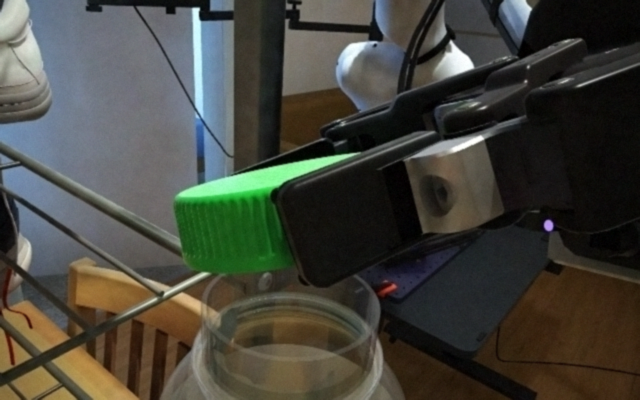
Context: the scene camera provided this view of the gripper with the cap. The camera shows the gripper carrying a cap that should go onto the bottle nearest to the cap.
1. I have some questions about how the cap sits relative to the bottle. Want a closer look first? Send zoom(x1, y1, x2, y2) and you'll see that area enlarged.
zoom(150, 60, 490, 400)
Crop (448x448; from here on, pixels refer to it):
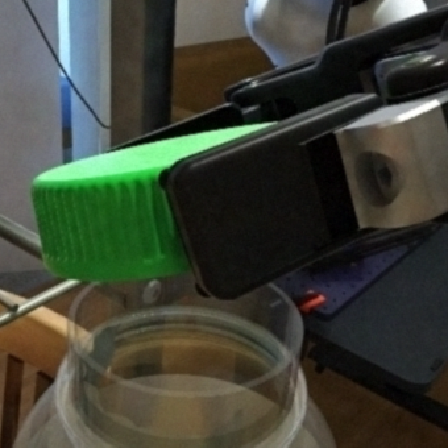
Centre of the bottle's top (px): (186, 314)
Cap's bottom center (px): (194, 229)
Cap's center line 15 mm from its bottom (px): (179, 156)
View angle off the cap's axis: 77.5 degrees
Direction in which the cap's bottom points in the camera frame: [0.19, 0.97, 0.16]
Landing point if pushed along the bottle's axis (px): (189, 314)

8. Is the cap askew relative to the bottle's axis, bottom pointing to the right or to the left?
Right

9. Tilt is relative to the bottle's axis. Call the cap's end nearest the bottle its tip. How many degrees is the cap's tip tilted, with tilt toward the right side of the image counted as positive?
14.4°

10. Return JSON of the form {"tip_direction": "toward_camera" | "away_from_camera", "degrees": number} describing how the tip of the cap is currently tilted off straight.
{"tip_direction": "toward_camera", "degrees": 14.4}

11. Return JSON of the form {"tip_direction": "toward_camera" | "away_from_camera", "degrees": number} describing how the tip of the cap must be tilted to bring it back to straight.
{"tip_direction": "away_from_camera", "degrees": 14.4}
